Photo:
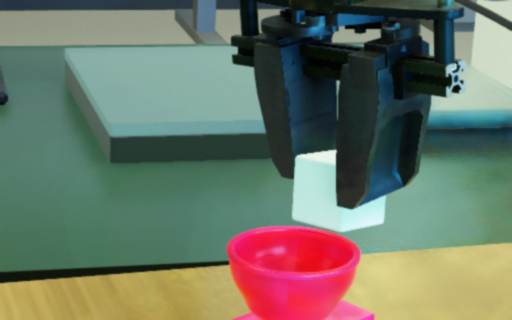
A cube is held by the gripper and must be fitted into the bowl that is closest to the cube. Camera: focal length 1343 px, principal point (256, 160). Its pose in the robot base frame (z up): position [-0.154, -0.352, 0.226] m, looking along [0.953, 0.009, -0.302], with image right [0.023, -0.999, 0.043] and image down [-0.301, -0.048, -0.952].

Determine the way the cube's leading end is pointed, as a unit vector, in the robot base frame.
[-0.12, 0.00, -0.99]
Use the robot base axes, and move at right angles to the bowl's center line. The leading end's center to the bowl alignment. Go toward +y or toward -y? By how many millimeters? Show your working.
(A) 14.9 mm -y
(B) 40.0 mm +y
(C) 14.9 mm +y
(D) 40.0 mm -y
Move to the right ≈ -14.8 mm, along [-0.04, -1.00, 0.00]
Move away from the viewer ≈ -2.1 mm, along [1.00, -0.04, 0.00]
y: -14.8 × -1.0 + -2.1 × -0.04 = 14.9 mm
So: C
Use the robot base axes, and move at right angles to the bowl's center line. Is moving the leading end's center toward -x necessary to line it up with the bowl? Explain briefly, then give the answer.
Move to the right ≈ -14.8 mm, along [-0.04, -1.00, 0.00]
Move away from the viewer ≈ -2.1 mm, along [1.00, -0.04, 0.00]
x: -14.8 × -0.04 + -2.1 × 1.0 = -1.5 mm
So: Yes
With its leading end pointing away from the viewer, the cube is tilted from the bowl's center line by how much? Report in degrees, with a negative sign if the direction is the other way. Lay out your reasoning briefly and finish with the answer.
If it were straight, the cube would be seen about 70° from end-on
It's seen about 77° from end-on
Its tail end leans 77 - 70 = 7° away from the viewer, so its leading end points toward the viewer
So: -7
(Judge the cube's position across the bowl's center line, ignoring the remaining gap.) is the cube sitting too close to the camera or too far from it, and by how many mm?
too far from the camera, 2.1 mm
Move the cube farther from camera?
No
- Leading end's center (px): (337, 222)
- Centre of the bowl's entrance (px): (293, 249)
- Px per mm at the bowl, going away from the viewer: 1.0
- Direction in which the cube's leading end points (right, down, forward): [-0.05, 0.98, 0.18]
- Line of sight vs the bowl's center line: 69°
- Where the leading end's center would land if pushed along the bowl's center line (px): (336, 249)
